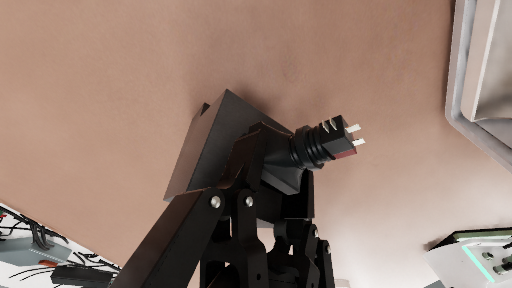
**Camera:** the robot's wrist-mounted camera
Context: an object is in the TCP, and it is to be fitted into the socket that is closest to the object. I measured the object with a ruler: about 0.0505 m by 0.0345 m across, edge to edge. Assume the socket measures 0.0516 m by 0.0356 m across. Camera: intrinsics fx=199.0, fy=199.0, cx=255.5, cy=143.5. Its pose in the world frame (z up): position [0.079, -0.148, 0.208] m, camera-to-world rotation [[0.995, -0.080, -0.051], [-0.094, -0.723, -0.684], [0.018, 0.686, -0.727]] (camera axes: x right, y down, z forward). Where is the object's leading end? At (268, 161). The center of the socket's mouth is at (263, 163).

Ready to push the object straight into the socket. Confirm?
No. Swing the object's back end 13.7° closer to the camera, pivoting on its leading end. Move the object 9 mm farther from the camera. Then slide it straight in.
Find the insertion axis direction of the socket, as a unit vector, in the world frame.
[-0.64, -0.68, -0.36]
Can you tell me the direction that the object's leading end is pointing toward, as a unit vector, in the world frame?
[-0.80, -0.56, -0.22]
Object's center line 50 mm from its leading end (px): (335, 139)
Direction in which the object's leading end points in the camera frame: [-0.75, 0.32, 0.58]
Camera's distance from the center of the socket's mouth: 16.7 cm
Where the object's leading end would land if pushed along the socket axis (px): (255, 166)
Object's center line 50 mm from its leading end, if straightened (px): (326, 140)
